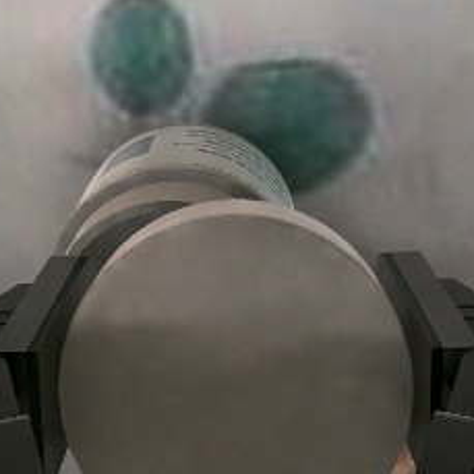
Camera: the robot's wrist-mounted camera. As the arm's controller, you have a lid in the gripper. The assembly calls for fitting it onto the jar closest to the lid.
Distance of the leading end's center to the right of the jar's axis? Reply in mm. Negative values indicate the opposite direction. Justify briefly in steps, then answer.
Leading end at (236, 360), jar at (171, 320)
Gap along the axis ≈ 13.9 mm
Pushed straight on, it lands at (237, 320)
Its miss has a component of 65.5 px to the right
Scale that way ≈ 5.81 px/mm
Offset = 65.5 / 5.81 = 11.3 mm
Final answer: 11.3
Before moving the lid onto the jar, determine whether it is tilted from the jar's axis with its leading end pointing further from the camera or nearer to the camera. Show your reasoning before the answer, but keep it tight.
Leading end at (236, 360)
10 mm back along its center line: (235, 385)
If it were straight, that would be at (235, 394)
The difference has a component of 8.6 px nearer to the camera
At about 6.35 px/mm, that's 8.6 / 6.35 = 1.4 mm
Its tail end leans asin(1.4 / 10) = 8° that way, so its leading end points further from the camera
Final answer: further
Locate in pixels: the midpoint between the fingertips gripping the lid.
(236, 314)
